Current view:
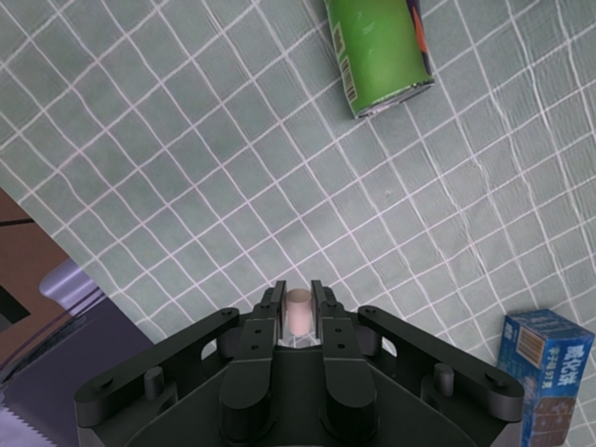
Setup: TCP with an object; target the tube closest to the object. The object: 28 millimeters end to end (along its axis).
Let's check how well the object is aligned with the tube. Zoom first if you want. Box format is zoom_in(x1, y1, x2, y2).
zoom_in(260, 260, 370, 370)
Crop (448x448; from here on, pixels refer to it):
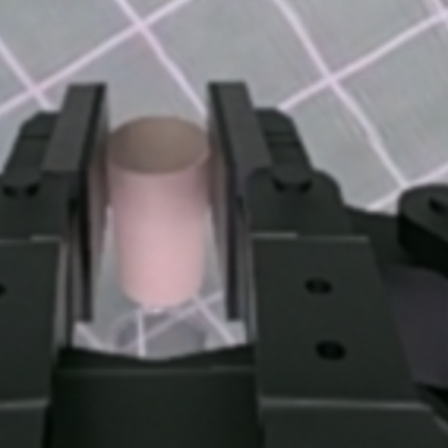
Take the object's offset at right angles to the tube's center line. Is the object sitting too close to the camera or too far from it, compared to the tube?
Too far
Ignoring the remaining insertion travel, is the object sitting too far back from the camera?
Yes.
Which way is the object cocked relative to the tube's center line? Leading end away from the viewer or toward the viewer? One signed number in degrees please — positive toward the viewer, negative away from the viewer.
1
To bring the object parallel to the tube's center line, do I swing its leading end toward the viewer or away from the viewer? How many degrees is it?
1° away
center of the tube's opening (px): (159, 345)
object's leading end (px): (161, 277)
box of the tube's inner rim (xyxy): [111, 308, 206, 386]
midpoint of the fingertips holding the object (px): (158, 151)
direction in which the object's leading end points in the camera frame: [0.02, 0.97, 0.25]
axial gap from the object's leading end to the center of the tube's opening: 10 mm
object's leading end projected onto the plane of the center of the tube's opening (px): (162, 323)
